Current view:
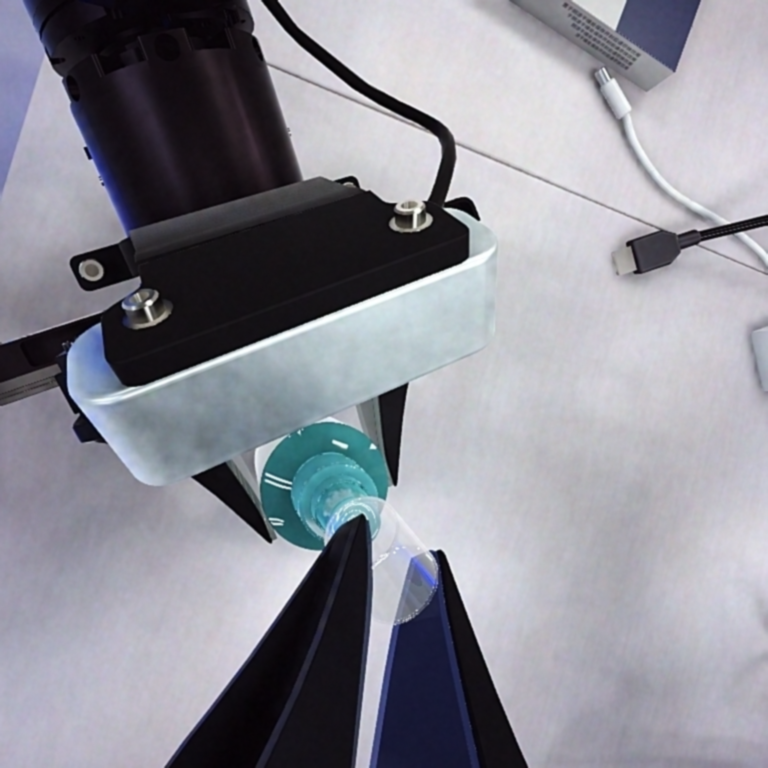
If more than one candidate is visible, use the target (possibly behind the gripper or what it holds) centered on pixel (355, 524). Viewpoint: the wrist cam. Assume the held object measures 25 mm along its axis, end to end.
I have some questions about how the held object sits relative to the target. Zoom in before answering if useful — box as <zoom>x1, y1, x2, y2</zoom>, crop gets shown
<zoom>270, 460, 440, 630</zoom>
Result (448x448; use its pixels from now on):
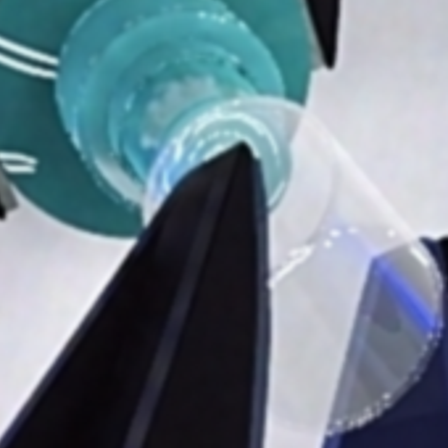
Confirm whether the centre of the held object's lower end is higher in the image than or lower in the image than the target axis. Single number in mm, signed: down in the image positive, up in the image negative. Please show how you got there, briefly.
Leading end at (243, 192), target at (225, 168)
Gap along the axis ≈ 3.9 mm
Pushed straight on, it lands at (234, 181)
Its miss has a component of 13.0 px down in the image
Scale that way ≈ 9.71 px/mm
Offset = 13.0 / 9.71 = 1.3 mm
So: 1.3
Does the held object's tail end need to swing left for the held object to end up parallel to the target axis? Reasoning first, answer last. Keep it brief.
Leading end at (243, 192)
20 mm back along its center line: (320, 300)
If it were straight, that would be at (294, 263)
The difference has a component of 27.3 px right
At about 11.31 px/mm, that's 27.3 / 11.31 = 2.4 mm
Its tail end leans asin(2.4 / 20) = 7° that way, so its leading end points left
So: yes
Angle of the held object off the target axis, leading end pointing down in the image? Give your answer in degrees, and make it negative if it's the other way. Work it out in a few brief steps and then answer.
Leading end at (243, 192)
20 mm back along its center line: (320, 300)
If it were straight, that would be at (294, 263)
The difference has a component of 41.4 px down in the image
At about 11.58 px/mm, that's 41.4 / 11.58 = 3.6 mm
Its tail end leans asin(3.6 / 20) = 10° that way, so its leading end points up in the image
So: -10
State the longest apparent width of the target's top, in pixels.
146 px
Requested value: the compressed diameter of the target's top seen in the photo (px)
134 px
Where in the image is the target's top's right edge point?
(294, 163)
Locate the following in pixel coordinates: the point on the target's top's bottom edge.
(225, 240)
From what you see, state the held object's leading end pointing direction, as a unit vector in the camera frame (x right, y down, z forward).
[-0.37, -0.20, 0.91]
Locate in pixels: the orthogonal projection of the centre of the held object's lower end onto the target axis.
(233, 180)
